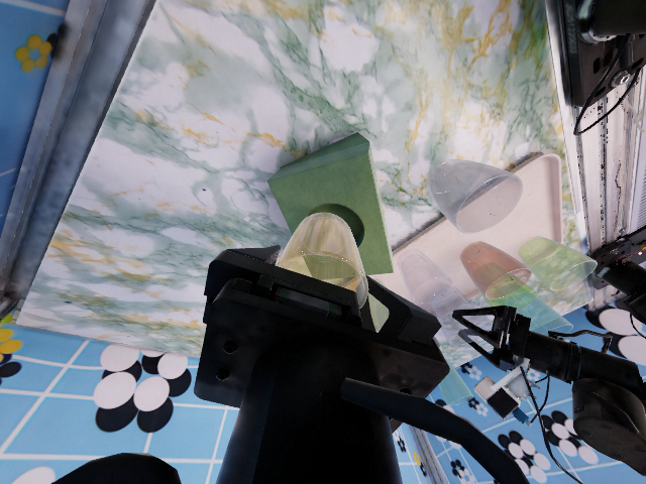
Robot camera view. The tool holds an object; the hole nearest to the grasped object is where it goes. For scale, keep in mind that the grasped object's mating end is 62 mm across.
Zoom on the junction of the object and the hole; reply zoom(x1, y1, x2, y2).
zoom(270, 180, 420, 330)
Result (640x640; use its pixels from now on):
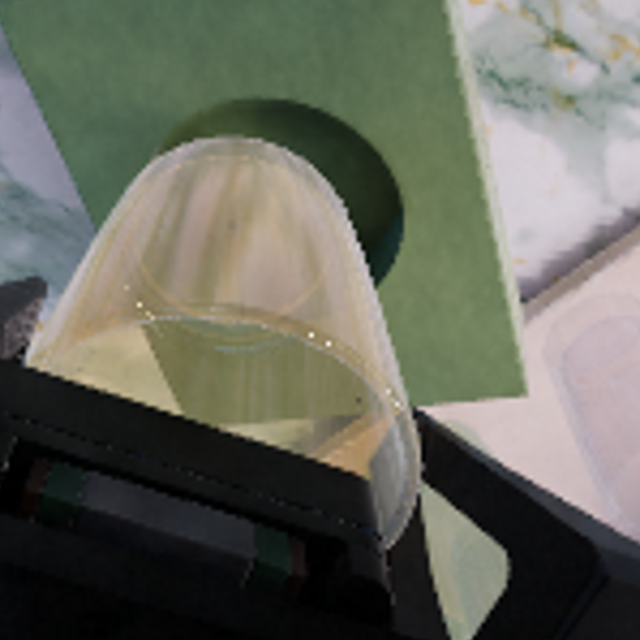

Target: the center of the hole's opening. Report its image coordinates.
(269, 219)

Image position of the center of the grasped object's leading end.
(233, 235)

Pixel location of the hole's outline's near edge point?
(306, 104)

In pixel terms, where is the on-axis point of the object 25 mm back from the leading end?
(226, 297)

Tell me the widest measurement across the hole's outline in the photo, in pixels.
265

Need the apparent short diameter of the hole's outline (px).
220

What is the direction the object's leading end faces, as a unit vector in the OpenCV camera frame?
[0.06, -0.56, 0.82]

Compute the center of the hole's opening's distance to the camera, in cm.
23.9 cm

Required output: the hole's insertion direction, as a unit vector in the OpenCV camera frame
[0.19, -0.58, 0.79]

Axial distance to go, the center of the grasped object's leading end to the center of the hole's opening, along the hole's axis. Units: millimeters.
9.7 mm

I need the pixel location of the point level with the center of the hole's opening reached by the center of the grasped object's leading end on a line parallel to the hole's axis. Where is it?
(240, 213)

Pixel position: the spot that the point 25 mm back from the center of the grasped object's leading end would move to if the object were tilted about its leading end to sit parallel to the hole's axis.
(211, 299)

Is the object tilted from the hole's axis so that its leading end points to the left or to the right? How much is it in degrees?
6.9° left

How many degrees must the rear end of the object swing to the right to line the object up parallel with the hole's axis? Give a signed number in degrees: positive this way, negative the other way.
-6.9

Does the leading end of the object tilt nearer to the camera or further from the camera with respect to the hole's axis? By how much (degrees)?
3.8° further

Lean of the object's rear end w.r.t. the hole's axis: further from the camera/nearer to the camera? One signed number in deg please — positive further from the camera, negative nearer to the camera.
-3.8
